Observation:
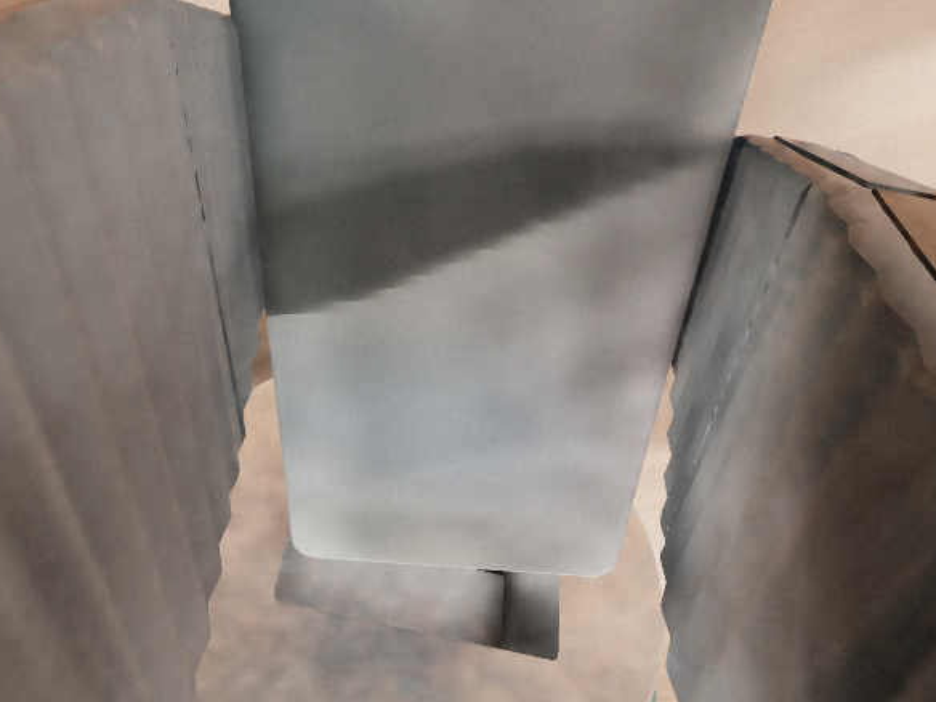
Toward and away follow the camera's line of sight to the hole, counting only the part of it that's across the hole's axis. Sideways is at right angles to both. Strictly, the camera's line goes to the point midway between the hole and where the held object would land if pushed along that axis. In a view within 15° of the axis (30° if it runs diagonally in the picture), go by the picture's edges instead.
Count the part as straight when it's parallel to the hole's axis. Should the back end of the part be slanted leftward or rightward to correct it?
It should be slanted rightward.
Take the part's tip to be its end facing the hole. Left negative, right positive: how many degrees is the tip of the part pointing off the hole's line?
17°
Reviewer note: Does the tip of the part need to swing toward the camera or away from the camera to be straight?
The tip needs to swing 5° away from the camera.
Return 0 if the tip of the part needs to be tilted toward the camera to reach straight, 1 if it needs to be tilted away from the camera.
1
